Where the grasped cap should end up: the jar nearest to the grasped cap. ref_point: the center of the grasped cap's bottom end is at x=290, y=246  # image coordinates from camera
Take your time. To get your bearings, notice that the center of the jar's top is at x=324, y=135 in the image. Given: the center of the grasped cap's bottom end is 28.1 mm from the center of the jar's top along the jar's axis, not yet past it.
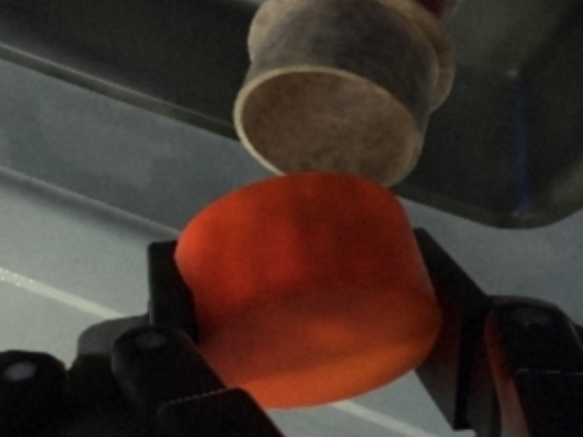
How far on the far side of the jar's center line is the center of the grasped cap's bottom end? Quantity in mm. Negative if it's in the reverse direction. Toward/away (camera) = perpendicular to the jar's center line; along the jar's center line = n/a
0
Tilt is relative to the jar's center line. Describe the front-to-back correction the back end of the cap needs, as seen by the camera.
Leaning away from the camera
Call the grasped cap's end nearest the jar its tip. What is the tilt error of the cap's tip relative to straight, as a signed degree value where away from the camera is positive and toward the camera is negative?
+5°
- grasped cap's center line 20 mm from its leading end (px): x=312, y=341
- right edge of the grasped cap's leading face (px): x=403, y=242
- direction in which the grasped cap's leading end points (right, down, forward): [-0.10, -0.77, 0.63]
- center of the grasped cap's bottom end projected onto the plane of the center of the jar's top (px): x=324, y=135
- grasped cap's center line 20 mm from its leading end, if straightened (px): x=262, y=339
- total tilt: 25°
